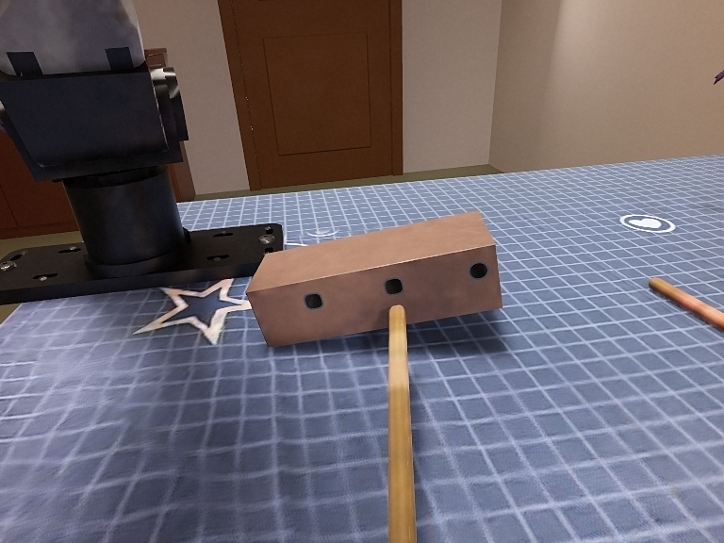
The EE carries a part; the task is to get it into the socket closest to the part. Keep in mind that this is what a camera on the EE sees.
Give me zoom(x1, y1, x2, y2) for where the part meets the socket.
zoom(340, 260, 440, 360)
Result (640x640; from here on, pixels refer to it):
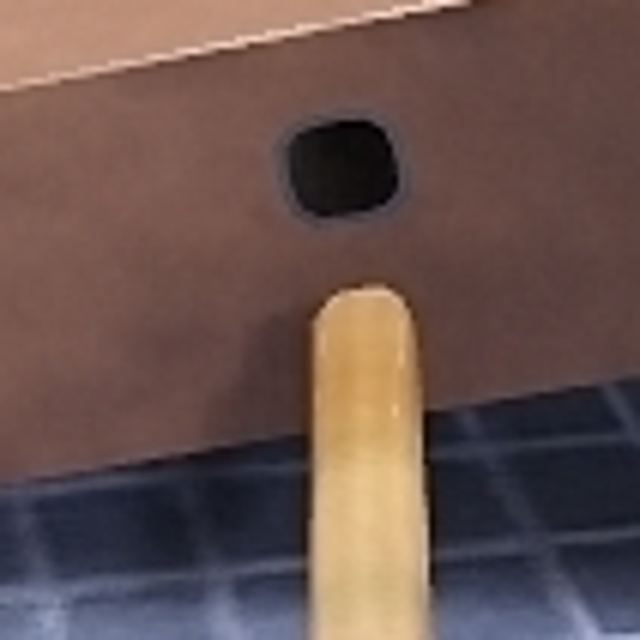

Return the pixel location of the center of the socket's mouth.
[342, 168]

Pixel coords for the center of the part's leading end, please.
[365, 317]

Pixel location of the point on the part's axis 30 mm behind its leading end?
[370, 579]

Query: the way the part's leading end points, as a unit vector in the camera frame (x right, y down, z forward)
[0.06, -0.45, 0.89]

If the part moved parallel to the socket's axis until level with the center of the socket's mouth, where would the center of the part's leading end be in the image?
[361, 203]

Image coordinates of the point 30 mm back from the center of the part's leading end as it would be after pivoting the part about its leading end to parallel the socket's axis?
[374, 586]

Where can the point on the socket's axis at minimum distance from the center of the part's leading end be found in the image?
[344, 281]

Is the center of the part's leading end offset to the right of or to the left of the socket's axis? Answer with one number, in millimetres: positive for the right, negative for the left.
1.3

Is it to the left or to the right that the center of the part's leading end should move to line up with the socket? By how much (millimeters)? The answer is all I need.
Left, 1.3 mm

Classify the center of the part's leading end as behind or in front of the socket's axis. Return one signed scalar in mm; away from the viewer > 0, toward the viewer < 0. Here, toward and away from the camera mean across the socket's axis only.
3.0
